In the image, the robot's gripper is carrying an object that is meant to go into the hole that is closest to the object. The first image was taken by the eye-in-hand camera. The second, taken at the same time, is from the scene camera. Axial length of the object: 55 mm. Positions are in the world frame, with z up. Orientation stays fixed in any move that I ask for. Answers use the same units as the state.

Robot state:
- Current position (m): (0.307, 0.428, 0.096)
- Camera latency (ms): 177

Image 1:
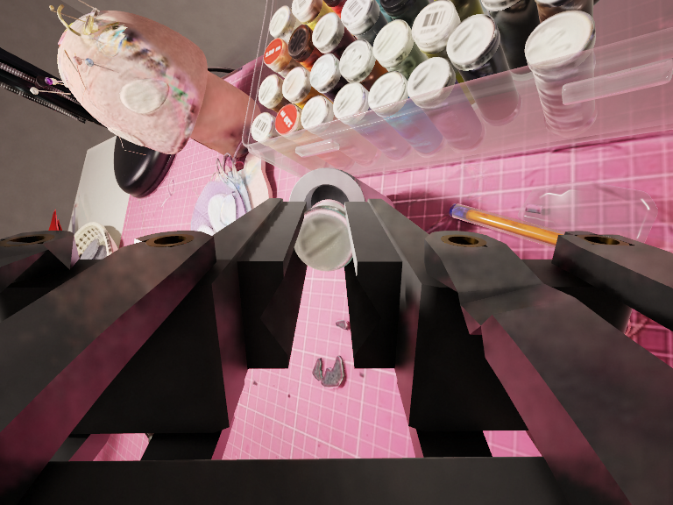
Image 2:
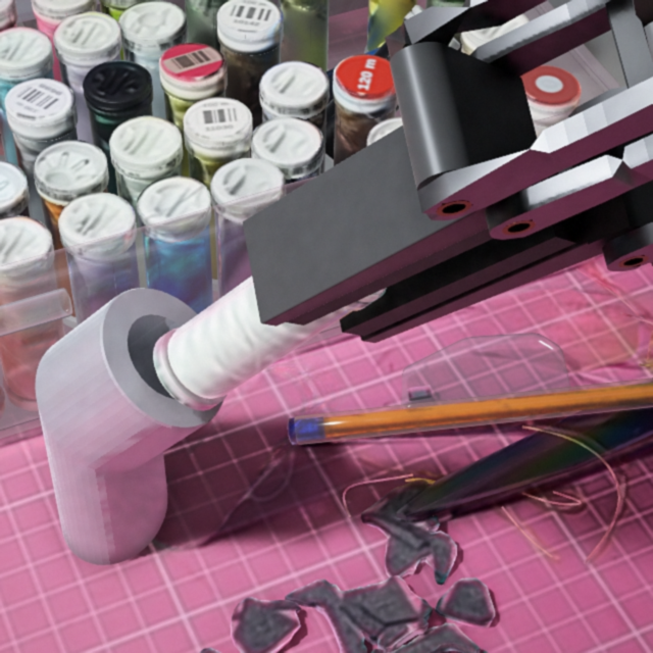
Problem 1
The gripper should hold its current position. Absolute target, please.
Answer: (0.307, 0.428, 0.096)
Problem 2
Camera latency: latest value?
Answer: 177 ms
